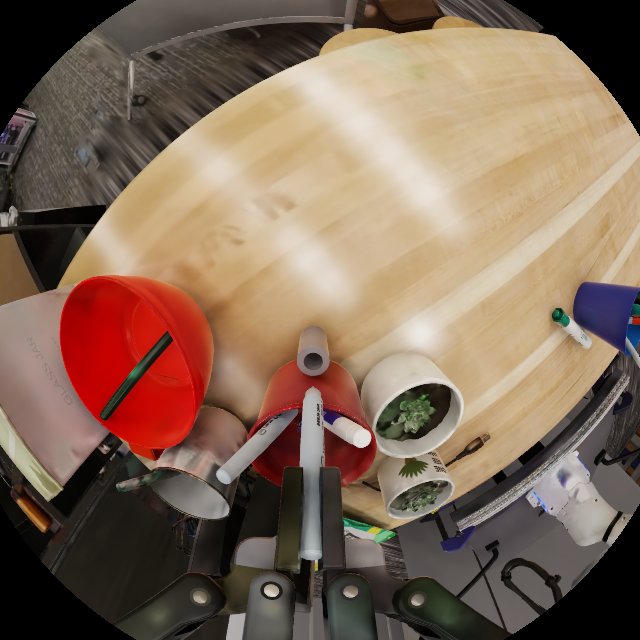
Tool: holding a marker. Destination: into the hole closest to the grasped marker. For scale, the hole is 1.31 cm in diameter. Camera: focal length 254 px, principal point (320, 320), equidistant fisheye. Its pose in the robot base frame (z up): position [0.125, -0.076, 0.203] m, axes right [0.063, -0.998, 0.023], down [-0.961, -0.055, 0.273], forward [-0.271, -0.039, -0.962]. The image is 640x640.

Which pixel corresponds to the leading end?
(313, 386)
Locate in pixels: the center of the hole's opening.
(313, 361)
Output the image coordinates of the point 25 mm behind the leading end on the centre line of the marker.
(312, 413)
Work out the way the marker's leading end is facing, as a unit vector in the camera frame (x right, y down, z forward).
[-0.02, -0.31, 0.95]
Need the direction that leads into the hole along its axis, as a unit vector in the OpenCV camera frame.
[-0.02, -0.27, 0.96]
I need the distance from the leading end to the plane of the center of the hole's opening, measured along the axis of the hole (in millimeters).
26.6
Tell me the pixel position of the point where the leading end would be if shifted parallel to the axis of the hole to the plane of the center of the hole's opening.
(313, 367)
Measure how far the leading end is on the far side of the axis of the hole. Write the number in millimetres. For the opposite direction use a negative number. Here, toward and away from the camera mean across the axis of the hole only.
4.1
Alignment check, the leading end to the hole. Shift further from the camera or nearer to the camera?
nearer
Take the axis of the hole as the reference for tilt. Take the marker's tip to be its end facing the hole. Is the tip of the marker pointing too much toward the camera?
Yes
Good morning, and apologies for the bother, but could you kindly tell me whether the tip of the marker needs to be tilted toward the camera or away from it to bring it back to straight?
Away
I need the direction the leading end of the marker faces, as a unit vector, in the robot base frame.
[0.04, 0.00, -1.00]
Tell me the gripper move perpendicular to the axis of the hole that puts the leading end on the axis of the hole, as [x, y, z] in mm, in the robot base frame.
[4.1, 0.2, 0.0]
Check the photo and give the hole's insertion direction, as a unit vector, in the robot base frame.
[0.00, 0.00, -1.00]
